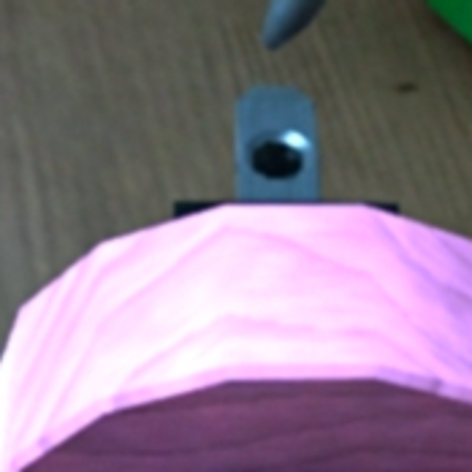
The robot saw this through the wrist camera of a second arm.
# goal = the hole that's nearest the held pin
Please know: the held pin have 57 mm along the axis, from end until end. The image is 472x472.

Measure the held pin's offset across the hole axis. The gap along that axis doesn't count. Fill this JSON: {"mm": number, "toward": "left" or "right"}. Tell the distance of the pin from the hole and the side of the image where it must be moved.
{"mm": 1.5, "toward": "right"}

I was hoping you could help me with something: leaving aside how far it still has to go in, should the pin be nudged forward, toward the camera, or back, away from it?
forward

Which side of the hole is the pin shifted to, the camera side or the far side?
The far side, 4.0 mm.

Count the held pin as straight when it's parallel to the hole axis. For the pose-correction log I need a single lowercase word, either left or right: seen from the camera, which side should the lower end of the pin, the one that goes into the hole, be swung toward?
right
